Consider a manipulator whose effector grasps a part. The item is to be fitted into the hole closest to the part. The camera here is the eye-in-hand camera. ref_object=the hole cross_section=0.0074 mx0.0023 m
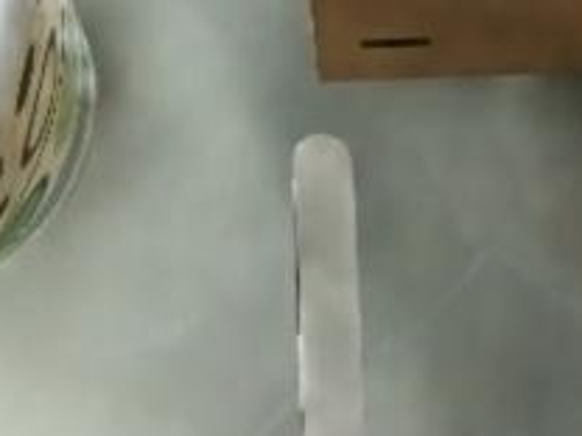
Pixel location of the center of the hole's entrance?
(395, 43)

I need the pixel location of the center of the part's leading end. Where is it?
(321, 135)

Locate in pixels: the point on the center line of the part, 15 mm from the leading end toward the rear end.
(327, 274)

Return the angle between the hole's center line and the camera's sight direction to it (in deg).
68.4

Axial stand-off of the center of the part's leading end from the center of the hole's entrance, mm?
9.9 mm

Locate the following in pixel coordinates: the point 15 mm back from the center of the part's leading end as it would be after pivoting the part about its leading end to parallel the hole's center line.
(325, 275)

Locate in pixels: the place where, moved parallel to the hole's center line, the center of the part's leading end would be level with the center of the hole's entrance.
(318, 46)

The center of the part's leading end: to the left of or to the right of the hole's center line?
left

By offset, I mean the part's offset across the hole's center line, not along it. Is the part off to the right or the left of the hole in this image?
The left

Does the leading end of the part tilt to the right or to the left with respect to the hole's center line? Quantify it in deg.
0.8 deg left

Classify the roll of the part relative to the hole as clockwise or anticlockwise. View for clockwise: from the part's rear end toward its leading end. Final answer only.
clockwise
